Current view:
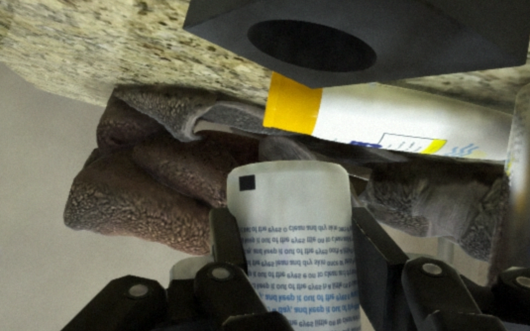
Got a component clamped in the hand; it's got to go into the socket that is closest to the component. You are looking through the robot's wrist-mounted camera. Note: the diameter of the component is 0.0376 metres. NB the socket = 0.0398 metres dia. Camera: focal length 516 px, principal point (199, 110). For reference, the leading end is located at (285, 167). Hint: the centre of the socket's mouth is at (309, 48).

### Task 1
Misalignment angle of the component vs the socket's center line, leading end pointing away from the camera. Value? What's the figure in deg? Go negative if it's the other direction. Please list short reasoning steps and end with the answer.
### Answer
If it were straight, the component would be seen about 83° from end-on
It's seen about 82° from end-on
Its back end leans 83 - 82 = 1° toward the camera, so its leading end points away from the camera
So: 1
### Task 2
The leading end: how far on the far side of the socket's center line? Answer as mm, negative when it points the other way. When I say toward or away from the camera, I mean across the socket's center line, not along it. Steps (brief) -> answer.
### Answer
Leading end at (285, 167), socket at (309, 48)
Gap along the axis ≈ 36.0 mm
Pushed straight in, it lands at (312, 61)
Its miss has a component of 12.4 px away from the camera
Scale that way ≈ 1.06 px/mm
Offset = 12.4 / 1.06 = 11.7 mm
So: 11.7
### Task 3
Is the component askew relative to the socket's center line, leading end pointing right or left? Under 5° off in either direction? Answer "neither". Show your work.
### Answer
Leading end at (285, 167)
30 mm back along its center line: (291, 266)
If it were straight, that would be at (262, 262)
The difference has a component of 29.2 px right
At about 3.38 px/mm, that's 29.2 / 3.38 = 8.6 mm
Its back end leans asin(8.6 / 30) = 17° that way, so its leading end points left
So: left
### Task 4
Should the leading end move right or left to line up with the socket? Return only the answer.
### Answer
left
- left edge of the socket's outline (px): (246, 34)
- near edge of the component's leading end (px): (288, 158)
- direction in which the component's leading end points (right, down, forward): [-0.01, -0.97, 0.25]
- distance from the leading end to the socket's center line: 11.8 mm
